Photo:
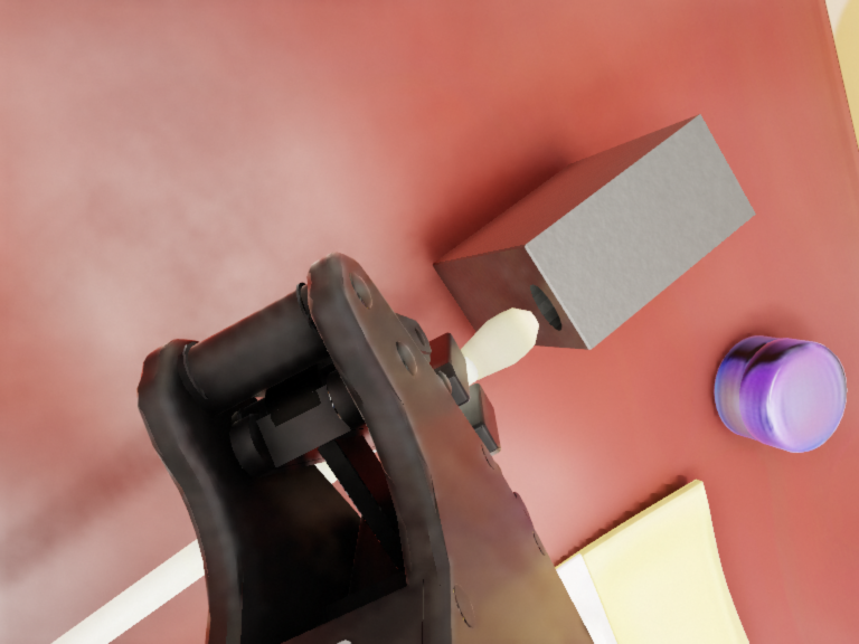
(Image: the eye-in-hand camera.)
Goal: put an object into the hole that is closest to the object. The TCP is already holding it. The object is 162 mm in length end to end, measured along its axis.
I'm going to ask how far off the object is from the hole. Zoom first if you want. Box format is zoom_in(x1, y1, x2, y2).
zoom_in(450, 260, 580, 390)
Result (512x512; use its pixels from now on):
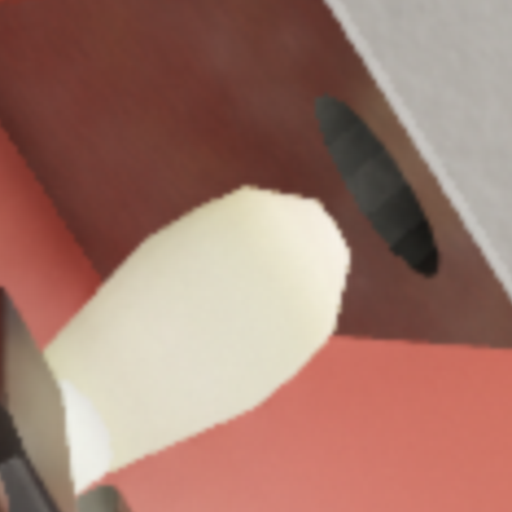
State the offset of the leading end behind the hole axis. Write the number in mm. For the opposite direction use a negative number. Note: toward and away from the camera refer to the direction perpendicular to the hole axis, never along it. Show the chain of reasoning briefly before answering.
Leading end at [329, 230], hole at [377, 186]
Gap along the axis ≈ 3.8 mm
Pushed straight in, it lands at [380, 190]
Its miss has a component of 0.9 px away from the viewer
Scale that way ≈ 7.1 px/mm
Offset = 0.9 / 7.1 = 0.1 mm
=> +0.1
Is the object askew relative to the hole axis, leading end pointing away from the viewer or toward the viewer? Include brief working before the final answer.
If it were straight, the object would be seen about 69° from end-on
It's seen about 72° from end-on
Its back end leans 72 - 69 = 3° away from the viewer, so its leading end points toward the viewer
=> Toward
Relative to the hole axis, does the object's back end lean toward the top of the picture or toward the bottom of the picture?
Up
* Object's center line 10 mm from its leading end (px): [185, 334]
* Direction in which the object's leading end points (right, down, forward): [0.81, -0.56, 0.20]
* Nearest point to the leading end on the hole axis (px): [327, 226]
